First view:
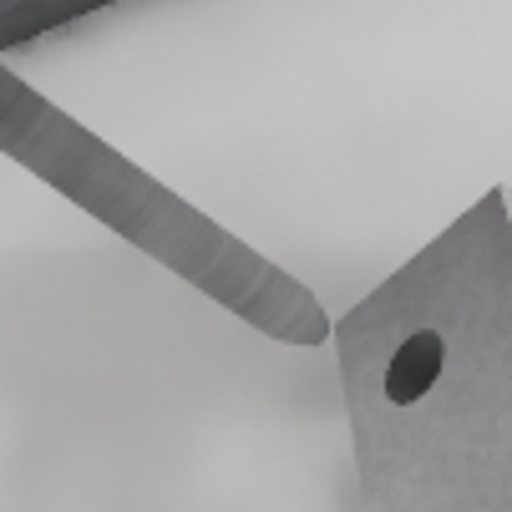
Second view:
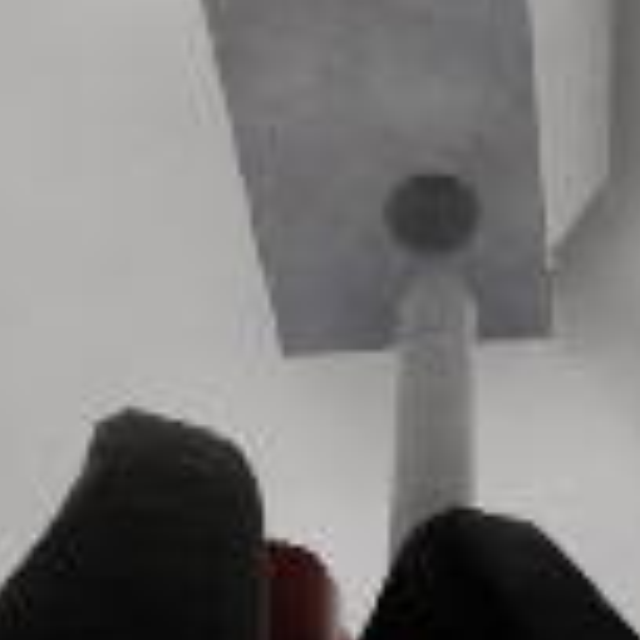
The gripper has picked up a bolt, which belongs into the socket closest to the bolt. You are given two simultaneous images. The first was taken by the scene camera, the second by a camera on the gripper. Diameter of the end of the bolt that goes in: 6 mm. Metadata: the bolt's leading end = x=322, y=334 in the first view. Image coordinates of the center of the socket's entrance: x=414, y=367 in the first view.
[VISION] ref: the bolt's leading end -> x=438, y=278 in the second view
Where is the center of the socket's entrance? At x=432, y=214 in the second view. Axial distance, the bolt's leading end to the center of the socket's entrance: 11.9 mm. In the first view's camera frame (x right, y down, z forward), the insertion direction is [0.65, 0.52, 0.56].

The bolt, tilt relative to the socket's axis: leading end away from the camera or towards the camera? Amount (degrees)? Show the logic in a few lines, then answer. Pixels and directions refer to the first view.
If it were straight, the bolt would be seen about 58° from end-on
It's seen about 62° from end-on
Its tail end leans 62 - 58 = 4° away from the camera, so its leading end points towards the camera
Answer: 4 deg towards
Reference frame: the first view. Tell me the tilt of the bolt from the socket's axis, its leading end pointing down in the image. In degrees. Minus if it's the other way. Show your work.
Leading end at x=322, y=334
30 mm back along its center line: x=71, y=159
If it were straight, that would be at x=67, y=179
The difference has a component of 18.7 px up in the image
At about 11.56 px/mm, that's 18.7 / 11.56 = 1.6 mm
Its tail end leans asin(1.6 / 30) = 3° that way, so its leading end points down in the image
Answer: 3
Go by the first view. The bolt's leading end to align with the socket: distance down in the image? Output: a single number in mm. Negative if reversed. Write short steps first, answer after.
Leading end at x=322, y=334, socket at x=414, y=367
Gap along the axis ≈ 11.9 mm
Pushed straight in, it lands at x=410, y=386
Its miss has a component of 18.0 px down in the image
Scale that way ≈ 9.89 px/mm
Offset = 18.0 / 9.89 = 1.8 mm
Answer: -1.8
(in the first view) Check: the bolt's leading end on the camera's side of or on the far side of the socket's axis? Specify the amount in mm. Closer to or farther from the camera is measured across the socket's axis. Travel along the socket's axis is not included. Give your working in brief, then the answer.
The first view: leading end at x=322, y=334, socket at x=414, y=367
The second view: leading end at x=438, y=278, socket at x=432, y=214
Let g be the gap along the axis, d the offset away from the first view's camera, and s the offset downward in the first view
s ≈ 1.8 mm
In the first view it looks 9.1 mm out along the axis: 0.81 g + 0.58 d = 9.1
In the second view it looks 0.7 mm across the axis (right is positive): 0.66 d + 0.75 s = 0.7
Solving: g = 11.9 mm, d = -1.0 mm
Answer: 1.0 mm to the camera's side
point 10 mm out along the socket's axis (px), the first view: x=341, y=324
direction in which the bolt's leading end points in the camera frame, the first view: [0.66, 0.57, 0.49]
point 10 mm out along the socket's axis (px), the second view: x=429, y=283
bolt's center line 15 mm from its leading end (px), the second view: x=434, y=412
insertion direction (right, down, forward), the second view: [0.02, -0.71, 0.71]
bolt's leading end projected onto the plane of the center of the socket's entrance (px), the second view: x=441, y=195
